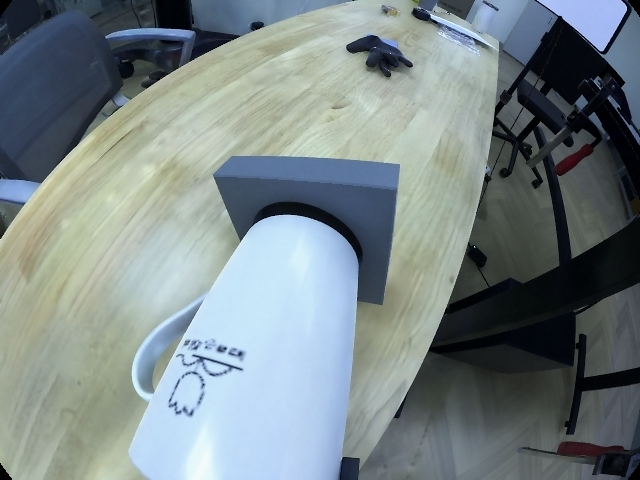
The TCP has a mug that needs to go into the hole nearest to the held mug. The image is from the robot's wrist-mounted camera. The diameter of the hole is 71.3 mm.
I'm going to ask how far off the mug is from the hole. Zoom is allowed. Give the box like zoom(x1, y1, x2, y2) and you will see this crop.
zoom(100, 90, 490, 480)
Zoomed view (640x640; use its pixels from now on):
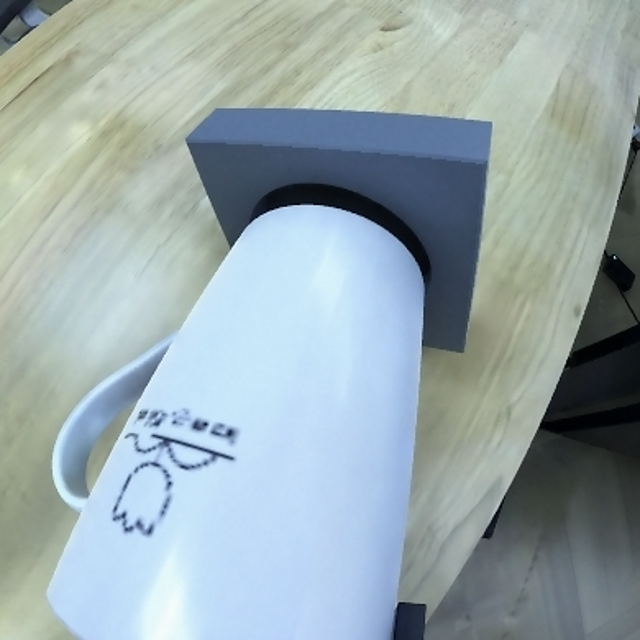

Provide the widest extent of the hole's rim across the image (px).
192

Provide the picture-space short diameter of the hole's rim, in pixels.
119

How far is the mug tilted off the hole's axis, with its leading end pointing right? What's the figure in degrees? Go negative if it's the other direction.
-5

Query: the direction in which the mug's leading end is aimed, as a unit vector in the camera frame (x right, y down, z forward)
[0.20, -0.70, 0.68]

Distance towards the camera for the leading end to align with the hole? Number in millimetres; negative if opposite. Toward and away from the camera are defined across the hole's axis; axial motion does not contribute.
-0.4

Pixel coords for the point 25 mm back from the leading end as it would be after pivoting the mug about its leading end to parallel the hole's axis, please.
(304, 330)

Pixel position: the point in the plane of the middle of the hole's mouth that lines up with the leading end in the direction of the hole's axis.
(336, 259)

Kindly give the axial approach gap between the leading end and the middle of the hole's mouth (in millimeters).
7.0

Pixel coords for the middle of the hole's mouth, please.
(336, 259)

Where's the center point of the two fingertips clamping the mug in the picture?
(378, 608)

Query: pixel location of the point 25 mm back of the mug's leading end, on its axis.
(311, 330)

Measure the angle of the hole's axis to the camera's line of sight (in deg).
53

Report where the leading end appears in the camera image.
(329, 273)

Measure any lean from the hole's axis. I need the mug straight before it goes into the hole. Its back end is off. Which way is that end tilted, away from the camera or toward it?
Toward the camera.

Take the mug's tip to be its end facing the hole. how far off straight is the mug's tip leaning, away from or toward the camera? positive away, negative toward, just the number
+3°
